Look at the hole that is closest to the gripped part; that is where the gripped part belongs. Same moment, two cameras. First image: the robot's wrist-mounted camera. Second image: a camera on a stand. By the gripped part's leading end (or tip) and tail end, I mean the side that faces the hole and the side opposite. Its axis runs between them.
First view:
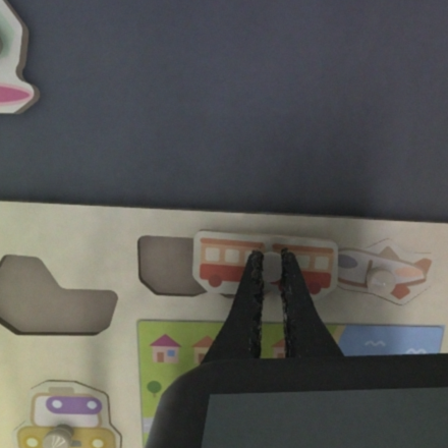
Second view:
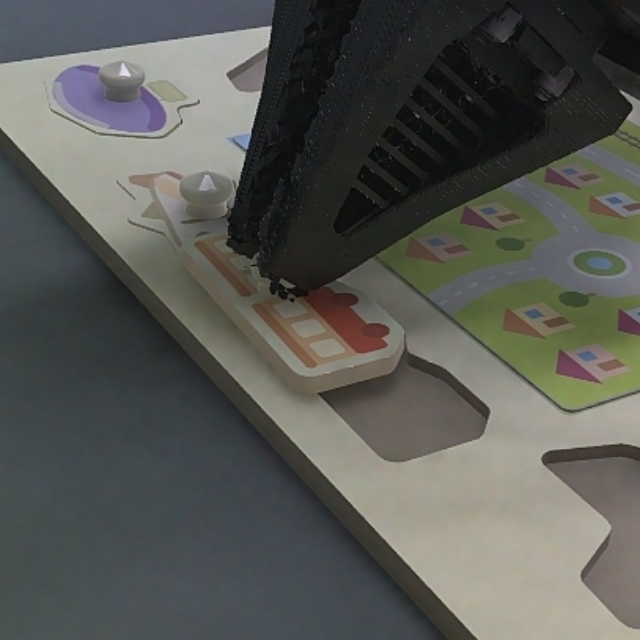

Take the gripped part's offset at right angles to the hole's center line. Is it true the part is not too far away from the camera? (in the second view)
No

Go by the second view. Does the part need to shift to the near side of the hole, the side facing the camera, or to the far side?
near

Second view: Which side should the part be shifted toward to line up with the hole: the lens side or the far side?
the lens side

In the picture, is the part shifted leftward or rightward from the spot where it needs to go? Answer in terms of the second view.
It's shifted leftward.

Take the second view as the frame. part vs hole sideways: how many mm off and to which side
16.0 mm, left

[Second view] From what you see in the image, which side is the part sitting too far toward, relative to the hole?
The left
